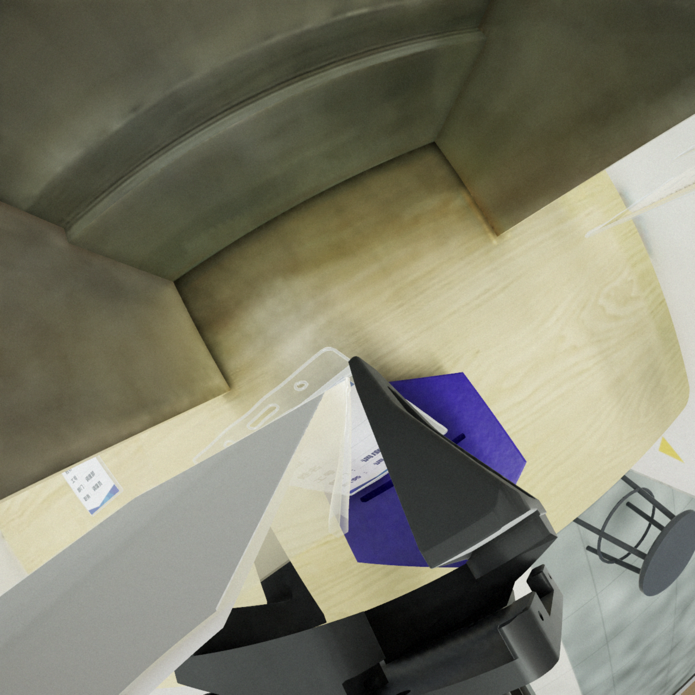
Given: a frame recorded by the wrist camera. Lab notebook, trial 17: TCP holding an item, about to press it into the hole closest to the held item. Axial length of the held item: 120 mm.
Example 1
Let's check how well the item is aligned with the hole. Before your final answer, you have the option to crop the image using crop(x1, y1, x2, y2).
crop(170, 290, 500, 620)
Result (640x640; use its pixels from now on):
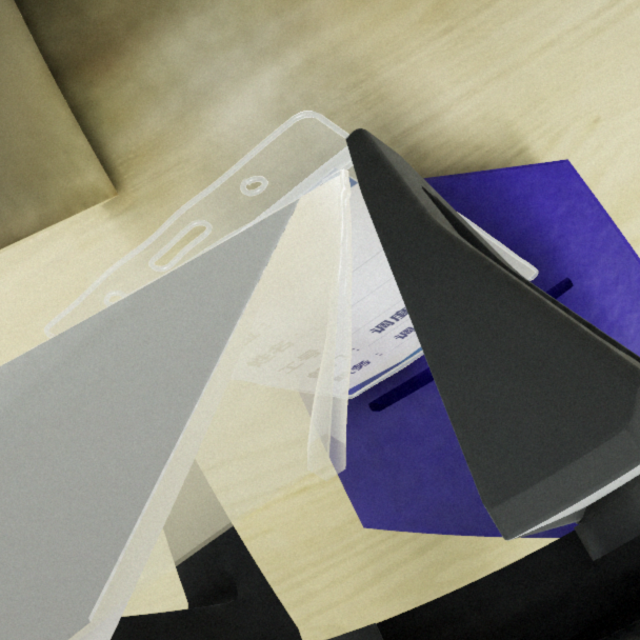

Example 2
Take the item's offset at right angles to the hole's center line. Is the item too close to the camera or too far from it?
Too far

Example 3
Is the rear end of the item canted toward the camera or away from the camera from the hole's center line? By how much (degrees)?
away, 7.5 degrees

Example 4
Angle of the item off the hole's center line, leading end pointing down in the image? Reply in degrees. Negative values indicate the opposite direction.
1.4

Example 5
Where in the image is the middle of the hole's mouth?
[469, 350]

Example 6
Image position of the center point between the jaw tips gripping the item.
[224, 260]

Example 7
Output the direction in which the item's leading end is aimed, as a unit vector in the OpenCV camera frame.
[0.54, 0.42, 0.73]

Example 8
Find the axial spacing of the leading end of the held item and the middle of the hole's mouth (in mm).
8.2 mm

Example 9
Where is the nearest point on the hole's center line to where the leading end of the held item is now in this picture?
[462, 348]
